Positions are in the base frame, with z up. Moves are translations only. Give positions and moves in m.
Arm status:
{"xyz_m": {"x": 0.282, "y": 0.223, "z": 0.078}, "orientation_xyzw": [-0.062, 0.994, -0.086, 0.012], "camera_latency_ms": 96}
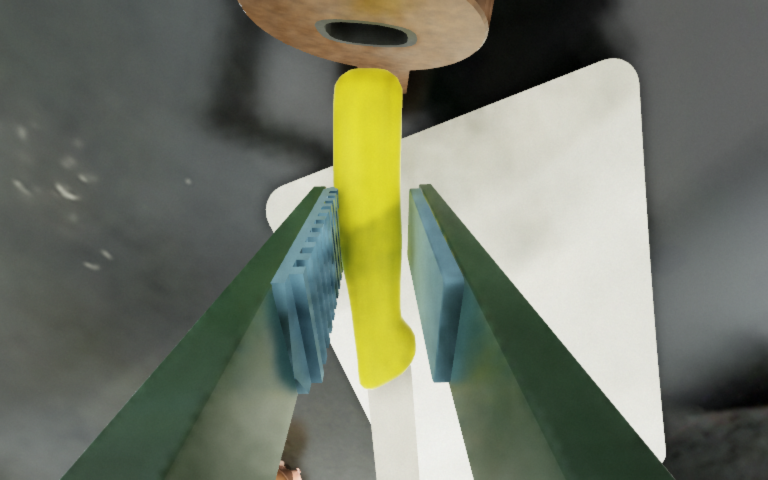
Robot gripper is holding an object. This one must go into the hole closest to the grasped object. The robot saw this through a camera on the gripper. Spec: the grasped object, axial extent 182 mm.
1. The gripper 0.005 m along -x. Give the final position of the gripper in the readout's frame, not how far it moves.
{"x": 0.277, "y": 0.223, "z": 0.078}
